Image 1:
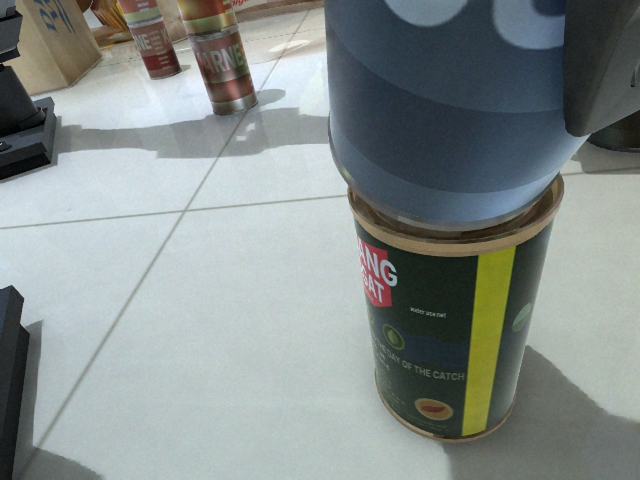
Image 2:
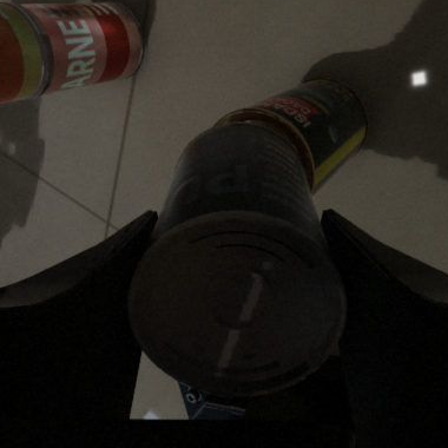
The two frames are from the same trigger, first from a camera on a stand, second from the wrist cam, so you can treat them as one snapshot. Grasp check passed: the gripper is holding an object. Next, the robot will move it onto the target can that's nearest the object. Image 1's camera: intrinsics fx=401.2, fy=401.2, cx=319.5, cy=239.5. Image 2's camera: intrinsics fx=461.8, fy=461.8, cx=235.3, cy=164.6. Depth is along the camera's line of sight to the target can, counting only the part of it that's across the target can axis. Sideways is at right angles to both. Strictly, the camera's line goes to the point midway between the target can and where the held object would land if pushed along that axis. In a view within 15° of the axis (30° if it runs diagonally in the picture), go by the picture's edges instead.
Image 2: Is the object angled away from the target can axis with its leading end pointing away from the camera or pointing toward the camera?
away

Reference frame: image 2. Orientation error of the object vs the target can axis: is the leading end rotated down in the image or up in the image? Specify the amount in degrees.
up, 18 deg

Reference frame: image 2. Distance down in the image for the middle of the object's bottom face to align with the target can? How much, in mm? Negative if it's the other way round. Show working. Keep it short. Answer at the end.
Leading end at (239, 185), target can at (254, 169)
Gap along the axis ≈ 14.1 mm
Pushed straight on, it lands at (255, 174)
Its miss has a component of 4.9 px down in the image
Scale that way ≈ 2.34 px/mm
Offset = 4.9 / 2.34 = 2.1 mm
Answer: -2.1
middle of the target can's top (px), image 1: (447, 178)
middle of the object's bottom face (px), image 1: (441, 130)
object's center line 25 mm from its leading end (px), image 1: (471, 37)
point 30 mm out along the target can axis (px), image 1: (451, 56)
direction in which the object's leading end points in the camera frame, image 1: [0.05, 0.42, 0.91]
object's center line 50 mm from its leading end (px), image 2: (237, 250)
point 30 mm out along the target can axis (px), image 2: (218, 194)
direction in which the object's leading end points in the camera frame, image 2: [0.02, -0.35, 0.94]
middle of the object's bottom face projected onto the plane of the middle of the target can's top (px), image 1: (440, 181)
